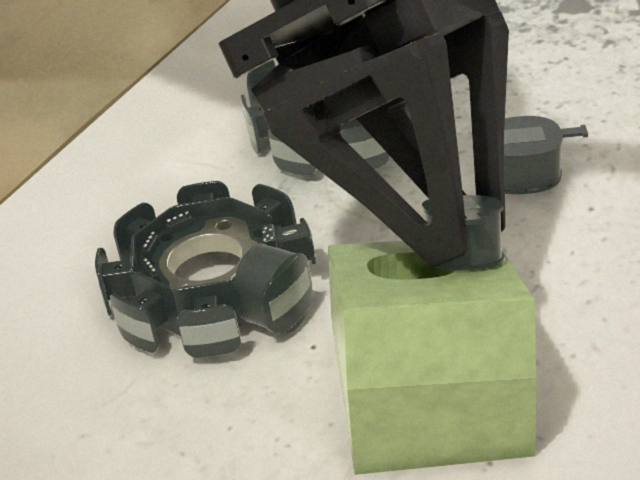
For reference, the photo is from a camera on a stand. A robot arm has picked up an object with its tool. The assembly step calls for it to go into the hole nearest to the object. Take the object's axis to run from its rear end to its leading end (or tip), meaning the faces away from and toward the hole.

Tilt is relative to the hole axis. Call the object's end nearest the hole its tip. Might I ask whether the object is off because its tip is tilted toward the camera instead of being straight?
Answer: Yes
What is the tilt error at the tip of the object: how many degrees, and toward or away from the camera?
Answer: 2° toward the camera
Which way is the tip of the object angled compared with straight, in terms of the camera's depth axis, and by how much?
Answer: Toward the camera, 2°
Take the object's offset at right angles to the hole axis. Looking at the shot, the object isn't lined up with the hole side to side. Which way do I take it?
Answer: Left
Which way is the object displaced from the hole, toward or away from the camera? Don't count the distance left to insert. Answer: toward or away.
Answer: away
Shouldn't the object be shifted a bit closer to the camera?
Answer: Yes
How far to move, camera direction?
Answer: 4.8 mm toward the camera.
